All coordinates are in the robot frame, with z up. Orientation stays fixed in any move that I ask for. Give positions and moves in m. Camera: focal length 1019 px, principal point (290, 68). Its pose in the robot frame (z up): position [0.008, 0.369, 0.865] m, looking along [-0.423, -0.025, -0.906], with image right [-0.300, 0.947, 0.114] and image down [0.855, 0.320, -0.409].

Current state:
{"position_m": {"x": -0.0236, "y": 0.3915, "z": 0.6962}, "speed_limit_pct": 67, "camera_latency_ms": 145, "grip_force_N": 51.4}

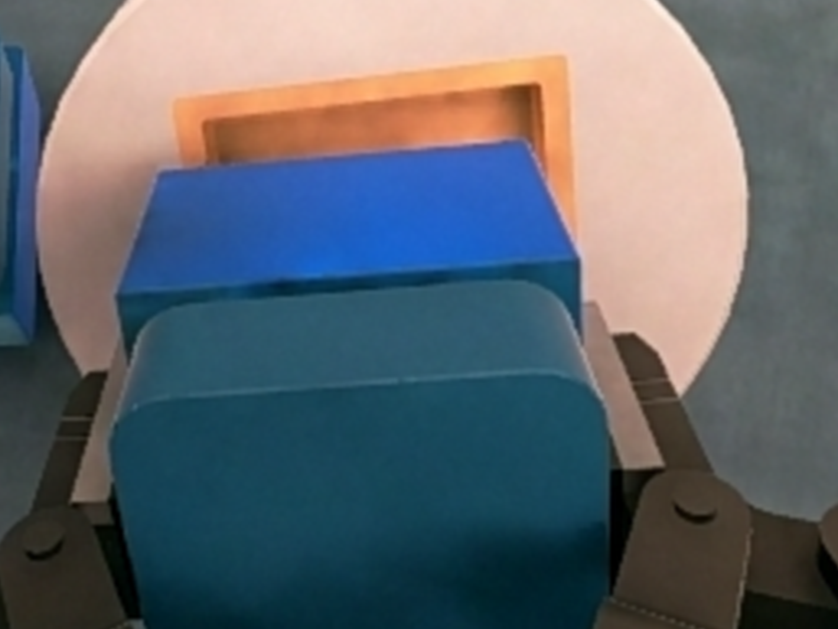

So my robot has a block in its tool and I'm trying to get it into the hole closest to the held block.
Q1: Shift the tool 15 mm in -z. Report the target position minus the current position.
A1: {"x": 0.0000, "y": 0.0000, "z": -0.0150}
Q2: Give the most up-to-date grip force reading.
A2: 51.4 N
